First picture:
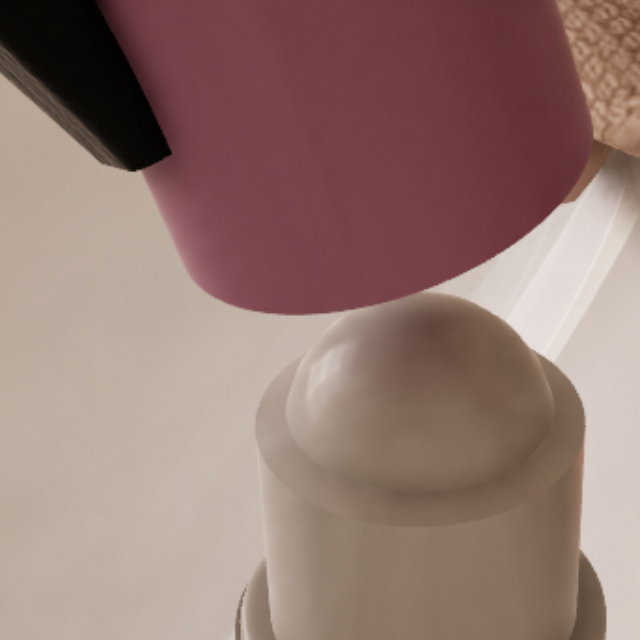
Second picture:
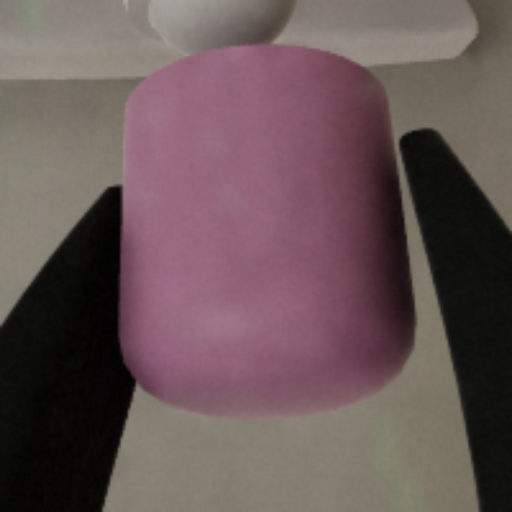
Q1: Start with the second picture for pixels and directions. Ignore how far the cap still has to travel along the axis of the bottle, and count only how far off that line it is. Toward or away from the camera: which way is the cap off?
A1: Toward the camera
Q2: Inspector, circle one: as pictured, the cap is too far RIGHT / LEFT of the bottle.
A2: Left
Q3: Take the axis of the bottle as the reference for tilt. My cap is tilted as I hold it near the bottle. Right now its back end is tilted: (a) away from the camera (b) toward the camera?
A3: b
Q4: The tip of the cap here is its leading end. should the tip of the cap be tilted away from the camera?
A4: no
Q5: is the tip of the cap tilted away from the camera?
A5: yes
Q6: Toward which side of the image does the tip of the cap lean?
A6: Right
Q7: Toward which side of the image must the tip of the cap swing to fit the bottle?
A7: Left
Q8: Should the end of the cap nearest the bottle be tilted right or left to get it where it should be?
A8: left
